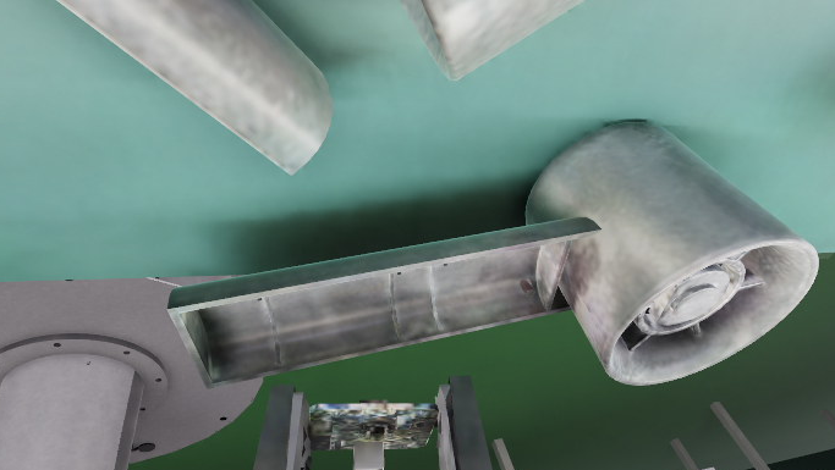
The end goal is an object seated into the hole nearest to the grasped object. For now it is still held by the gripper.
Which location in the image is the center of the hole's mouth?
[390, 312]
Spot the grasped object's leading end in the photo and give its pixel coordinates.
[372, 405]
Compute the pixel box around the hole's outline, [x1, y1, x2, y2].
[178, 240, 568, 383]
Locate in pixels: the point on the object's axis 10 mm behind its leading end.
[373, 453]
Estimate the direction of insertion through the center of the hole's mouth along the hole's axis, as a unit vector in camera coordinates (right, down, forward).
[-0.26, -0.65, 0.71]
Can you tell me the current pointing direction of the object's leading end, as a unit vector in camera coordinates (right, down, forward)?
[-0.07, -0.71, 0.70]
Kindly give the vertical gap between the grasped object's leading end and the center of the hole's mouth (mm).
18.6 mm
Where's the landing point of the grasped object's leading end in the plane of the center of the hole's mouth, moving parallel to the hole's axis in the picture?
[357, 336]
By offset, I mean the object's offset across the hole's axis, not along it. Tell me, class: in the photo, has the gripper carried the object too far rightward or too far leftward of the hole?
It has carried it too far leftward.
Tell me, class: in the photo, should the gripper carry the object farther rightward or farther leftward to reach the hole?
It should carry it farther rightward.
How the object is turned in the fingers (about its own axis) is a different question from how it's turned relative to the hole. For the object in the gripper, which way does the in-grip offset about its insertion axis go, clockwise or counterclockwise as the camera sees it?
clockwise
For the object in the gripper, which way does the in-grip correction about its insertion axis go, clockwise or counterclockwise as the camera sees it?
counterclockwise
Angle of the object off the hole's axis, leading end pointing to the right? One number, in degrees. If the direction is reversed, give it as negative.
11
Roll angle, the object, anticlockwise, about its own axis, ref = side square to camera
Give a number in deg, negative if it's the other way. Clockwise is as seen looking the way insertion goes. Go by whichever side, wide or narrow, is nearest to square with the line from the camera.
-5
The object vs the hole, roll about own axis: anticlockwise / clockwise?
Clockwise
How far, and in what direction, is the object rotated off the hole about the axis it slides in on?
7 degrees clockwise
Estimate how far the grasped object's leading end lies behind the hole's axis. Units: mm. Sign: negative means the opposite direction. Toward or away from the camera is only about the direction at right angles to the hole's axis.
6.0
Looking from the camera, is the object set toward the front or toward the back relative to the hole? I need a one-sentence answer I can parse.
It is set toward the back.
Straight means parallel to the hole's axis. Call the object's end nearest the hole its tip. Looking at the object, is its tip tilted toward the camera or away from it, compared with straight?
toward
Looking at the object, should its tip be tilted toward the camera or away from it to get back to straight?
away
